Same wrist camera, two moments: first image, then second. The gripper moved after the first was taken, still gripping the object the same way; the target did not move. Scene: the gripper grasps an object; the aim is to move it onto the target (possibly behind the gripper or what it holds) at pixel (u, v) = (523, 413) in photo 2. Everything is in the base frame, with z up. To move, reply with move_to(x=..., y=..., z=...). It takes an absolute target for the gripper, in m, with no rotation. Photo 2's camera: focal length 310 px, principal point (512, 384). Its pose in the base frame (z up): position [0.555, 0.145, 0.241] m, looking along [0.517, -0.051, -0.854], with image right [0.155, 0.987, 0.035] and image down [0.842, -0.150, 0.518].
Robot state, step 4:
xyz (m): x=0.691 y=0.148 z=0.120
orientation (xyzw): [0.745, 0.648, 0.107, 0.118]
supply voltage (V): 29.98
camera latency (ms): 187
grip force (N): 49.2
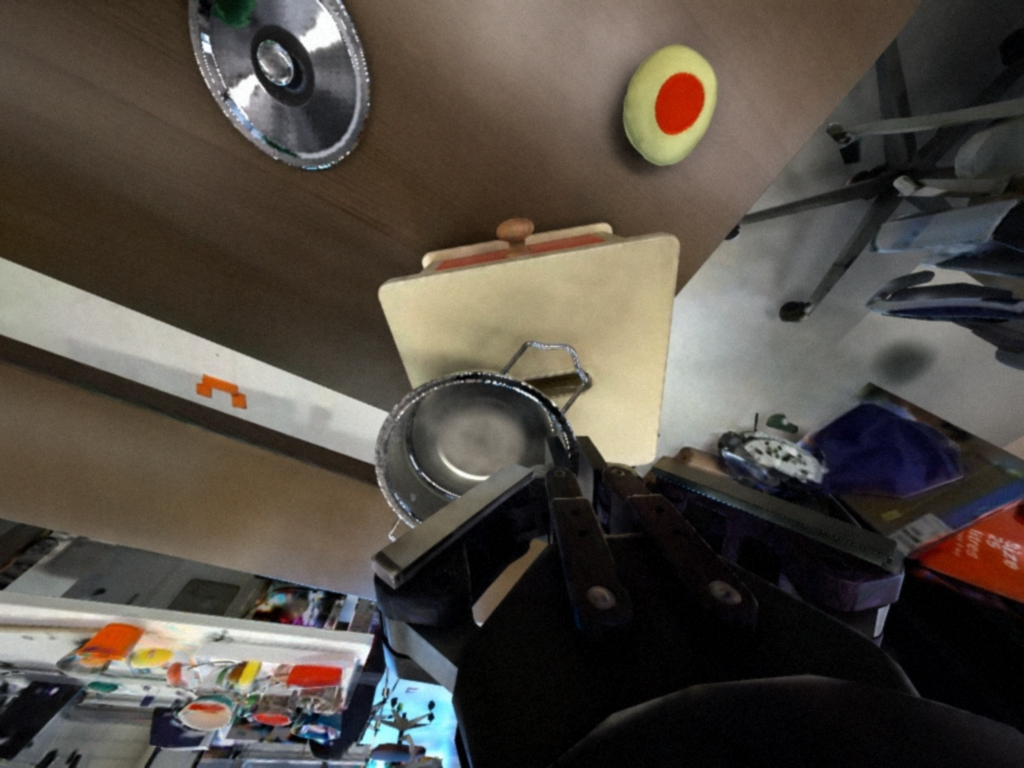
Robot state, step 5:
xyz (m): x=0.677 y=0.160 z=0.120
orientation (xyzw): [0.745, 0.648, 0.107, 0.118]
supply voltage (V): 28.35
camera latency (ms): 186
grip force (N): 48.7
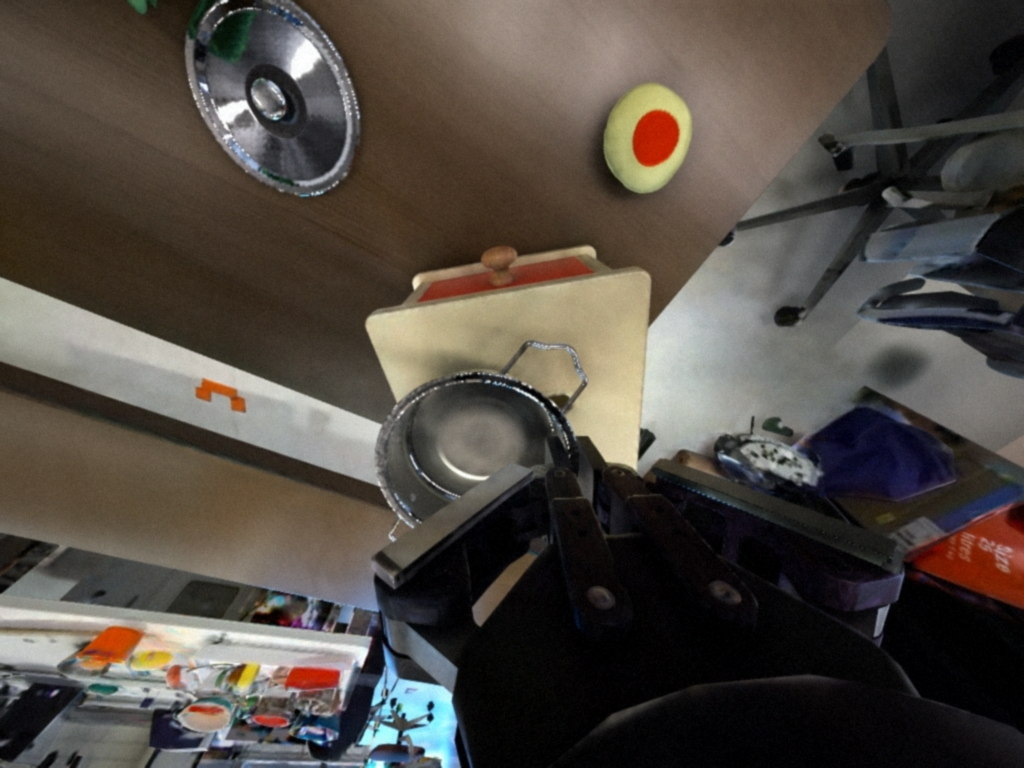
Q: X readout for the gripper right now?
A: 0.677

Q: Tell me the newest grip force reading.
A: 48.7 N

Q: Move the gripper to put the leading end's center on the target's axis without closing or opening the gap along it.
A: move_to(x=0.676, y=0.185, z=0.120)

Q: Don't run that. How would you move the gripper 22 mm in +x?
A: move_to(x=0.699, y=0.160, z=0.120)

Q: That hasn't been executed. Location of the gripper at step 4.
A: x=0.691 y=0.148 z=0.120
